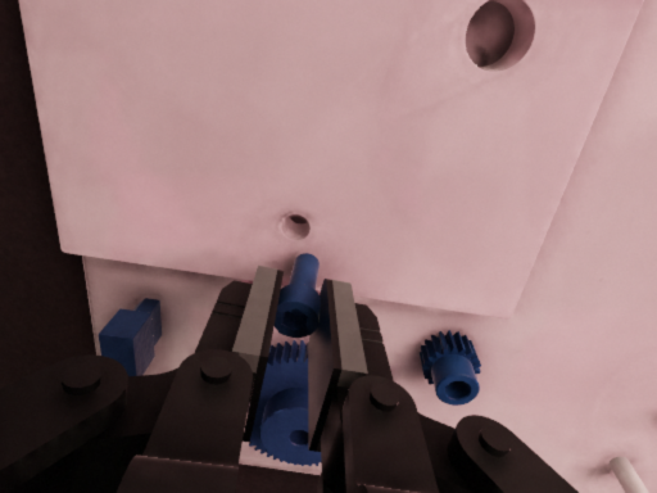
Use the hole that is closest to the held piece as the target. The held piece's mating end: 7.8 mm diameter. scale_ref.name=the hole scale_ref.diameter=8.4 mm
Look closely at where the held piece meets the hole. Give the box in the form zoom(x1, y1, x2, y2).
zoom(230, 170, 410, 350)
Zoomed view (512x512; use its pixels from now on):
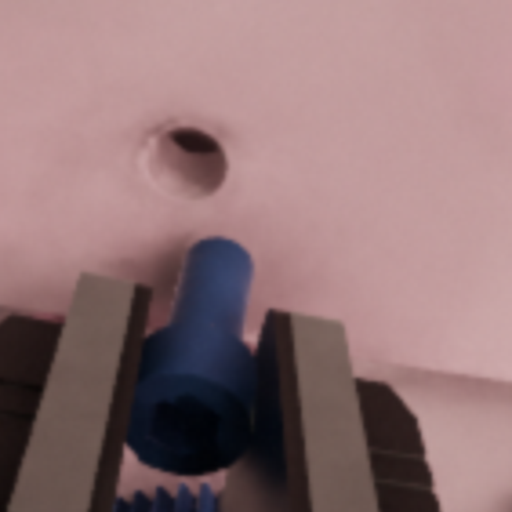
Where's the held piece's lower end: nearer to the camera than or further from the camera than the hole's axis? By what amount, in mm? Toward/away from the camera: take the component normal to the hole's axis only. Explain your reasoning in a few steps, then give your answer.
Leading end at [218, 265], hole at [186, 165]
Gap along the axis ≈ 3.3 mm
Pushed straight in, it lands at [222, 250]
Its miss has a component of 73.9 px further from the camera
Scale that way ≈ 8.12 px/mm
Offset = 73.9 / 8.12 = 9.1 mm
Final answer: further, 9.1 mm
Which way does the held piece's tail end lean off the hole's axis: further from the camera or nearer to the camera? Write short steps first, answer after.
If it were straight, the held piece would be seen about 30° from end-on
It's seen about 34° from end-on
Its tail end leans 34 - 30 = 4° further from the camera, so its leading end points nearer to the camera
Final answer: further
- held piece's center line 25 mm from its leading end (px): [187, 414]
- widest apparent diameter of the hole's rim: 77 px
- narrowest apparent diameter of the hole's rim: 70 px
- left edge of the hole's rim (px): [148, 155]
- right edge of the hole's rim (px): [224, 175]
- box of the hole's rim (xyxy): [148, 129, 225, 200]
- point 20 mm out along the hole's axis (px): [159, 254]
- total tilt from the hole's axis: 4 degrees
